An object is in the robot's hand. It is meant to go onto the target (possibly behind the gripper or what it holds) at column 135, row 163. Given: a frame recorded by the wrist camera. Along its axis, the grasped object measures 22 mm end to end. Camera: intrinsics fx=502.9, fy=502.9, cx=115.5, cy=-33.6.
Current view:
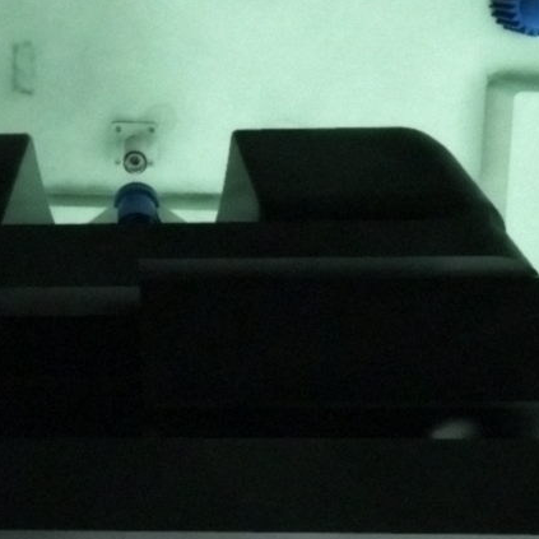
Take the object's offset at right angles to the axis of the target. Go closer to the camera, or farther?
Closer.

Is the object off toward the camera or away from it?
away

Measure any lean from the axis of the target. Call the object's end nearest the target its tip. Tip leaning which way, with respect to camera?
Toward the camera.
